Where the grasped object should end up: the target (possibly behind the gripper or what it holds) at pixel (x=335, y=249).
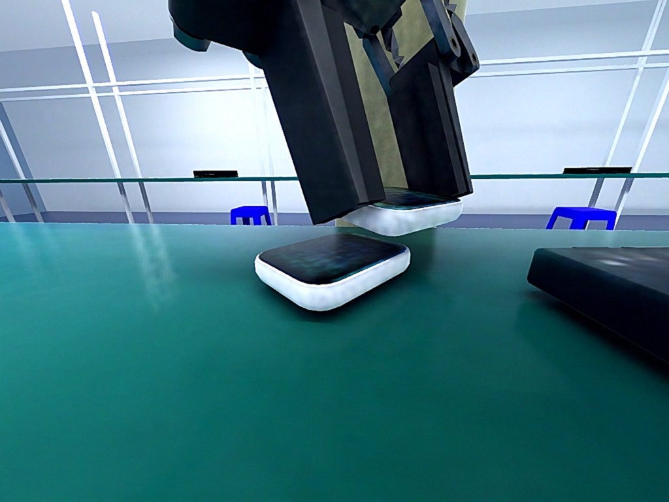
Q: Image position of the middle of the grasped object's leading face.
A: [391, 221]

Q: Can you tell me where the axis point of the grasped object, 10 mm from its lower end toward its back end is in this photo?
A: [395, 196]

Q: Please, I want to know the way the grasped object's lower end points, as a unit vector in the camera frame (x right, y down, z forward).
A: [-0.06, 0.92, 0.40]

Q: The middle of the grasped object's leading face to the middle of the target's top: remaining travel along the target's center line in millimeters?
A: 6.2 mm

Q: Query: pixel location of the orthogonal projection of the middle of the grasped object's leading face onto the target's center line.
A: [335, 232]

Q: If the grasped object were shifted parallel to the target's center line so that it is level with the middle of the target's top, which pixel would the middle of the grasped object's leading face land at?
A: [390, 236]

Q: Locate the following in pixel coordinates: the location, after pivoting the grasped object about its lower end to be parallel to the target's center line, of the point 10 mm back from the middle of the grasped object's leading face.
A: [393, 196]

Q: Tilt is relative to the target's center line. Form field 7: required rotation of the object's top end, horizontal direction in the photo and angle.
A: Left, 5°

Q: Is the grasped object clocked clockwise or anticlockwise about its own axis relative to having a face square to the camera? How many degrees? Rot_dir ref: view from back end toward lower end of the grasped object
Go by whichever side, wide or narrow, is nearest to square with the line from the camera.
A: 36° clockwise

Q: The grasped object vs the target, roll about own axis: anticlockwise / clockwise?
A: clockwise

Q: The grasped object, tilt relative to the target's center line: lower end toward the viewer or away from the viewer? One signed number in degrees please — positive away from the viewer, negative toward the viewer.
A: 4

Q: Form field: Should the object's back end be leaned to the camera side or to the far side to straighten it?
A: The back end should be leaned 4° to the far side.

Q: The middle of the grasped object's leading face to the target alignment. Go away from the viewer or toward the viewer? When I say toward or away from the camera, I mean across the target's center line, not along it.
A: toward

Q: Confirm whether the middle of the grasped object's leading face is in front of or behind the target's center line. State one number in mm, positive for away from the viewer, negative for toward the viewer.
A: 19.9
